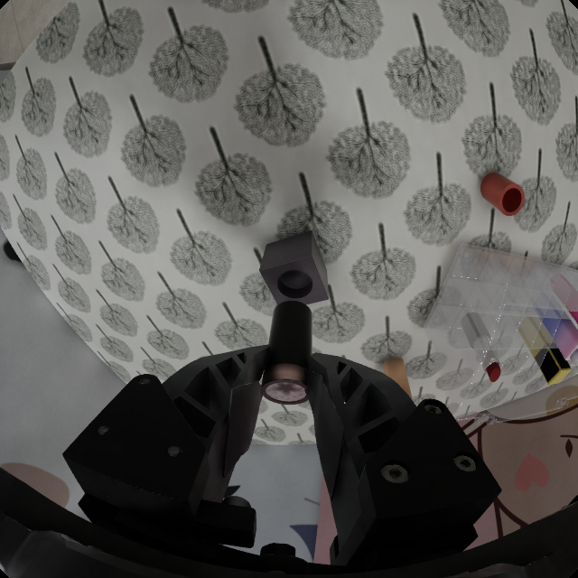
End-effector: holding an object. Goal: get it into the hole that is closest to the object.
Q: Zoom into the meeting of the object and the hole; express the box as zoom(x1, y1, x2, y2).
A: zoom(180, 220, 410, 450)
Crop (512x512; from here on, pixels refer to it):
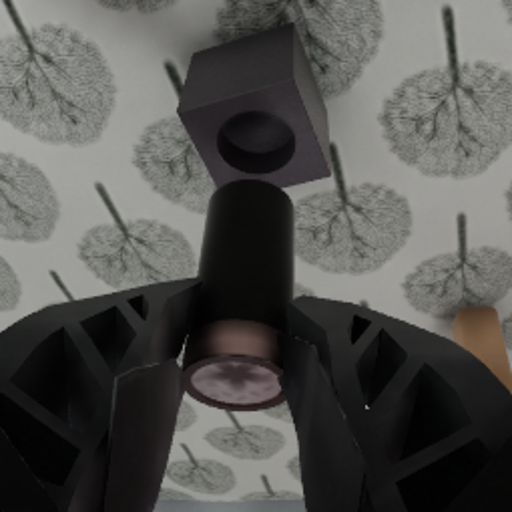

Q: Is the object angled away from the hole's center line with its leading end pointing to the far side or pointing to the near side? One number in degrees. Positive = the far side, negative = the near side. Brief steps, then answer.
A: If it were straight, the object would be seen about 44° from end-on
It's seen about 44° from end-on
Its tail end leans 44 - 44 = 0°
Answer: 0

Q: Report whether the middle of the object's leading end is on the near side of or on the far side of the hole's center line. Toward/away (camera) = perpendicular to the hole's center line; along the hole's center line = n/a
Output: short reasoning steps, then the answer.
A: Leading end at x=250, y=211, hole at x=256, y=143
Gap along the axis ≈ 31.7 mm
Pushed straight in, it lands at x=258, y=130
Its miss has a component of 13.3 px to the near side
Scale that way ≈ 2.92 px/mm
Offset = 13.3 / 2.92 = 4.6 mm
Answer: near side

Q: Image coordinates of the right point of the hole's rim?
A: x=295, y=147

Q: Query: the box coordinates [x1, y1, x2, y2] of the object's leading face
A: [207, 179, 294, 241]

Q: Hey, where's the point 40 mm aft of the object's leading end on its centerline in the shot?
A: x=239, y=359

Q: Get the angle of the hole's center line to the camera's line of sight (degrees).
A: 38°

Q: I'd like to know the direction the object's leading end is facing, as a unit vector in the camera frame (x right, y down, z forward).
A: [0.06, -0.63, 0.78]

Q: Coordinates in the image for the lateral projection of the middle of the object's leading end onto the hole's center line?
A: x=248, y=225
